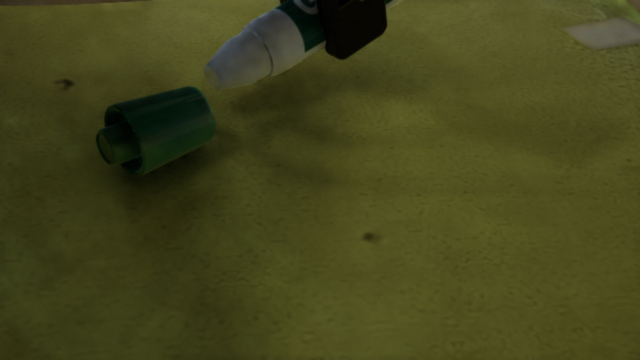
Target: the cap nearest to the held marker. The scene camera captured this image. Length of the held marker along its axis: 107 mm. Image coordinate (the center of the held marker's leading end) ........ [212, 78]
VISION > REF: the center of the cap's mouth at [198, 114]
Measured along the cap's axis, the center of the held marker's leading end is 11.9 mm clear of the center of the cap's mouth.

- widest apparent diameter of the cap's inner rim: 54 px
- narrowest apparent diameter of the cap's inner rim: 26 px
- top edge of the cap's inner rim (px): [189, 88]
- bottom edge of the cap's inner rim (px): [208, 139]
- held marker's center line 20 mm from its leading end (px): [265, 47]
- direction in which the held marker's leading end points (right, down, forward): [-0.74, 0.52, -0.43]
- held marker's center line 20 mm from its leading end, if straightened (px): [265, 60]
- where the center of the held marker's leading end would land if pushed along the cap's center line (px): [176, 89]
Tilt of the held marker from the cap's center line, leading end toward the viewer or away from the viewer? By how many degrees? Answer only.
8.3° away
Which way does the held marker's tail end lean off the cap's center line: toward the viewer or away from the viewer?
toward
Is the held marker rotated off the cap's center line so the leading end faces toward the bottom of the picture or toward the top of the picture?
down
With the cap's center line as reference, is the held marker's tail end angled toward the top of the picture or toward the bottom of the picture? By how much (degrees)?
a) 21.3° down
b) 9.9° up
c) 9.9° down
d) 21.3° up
b
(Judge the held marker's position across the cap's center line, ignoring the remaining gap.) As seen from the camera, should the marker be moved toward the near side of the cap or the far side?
near
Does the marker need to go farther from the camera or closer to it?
Closer to the camera, by 7 mm.
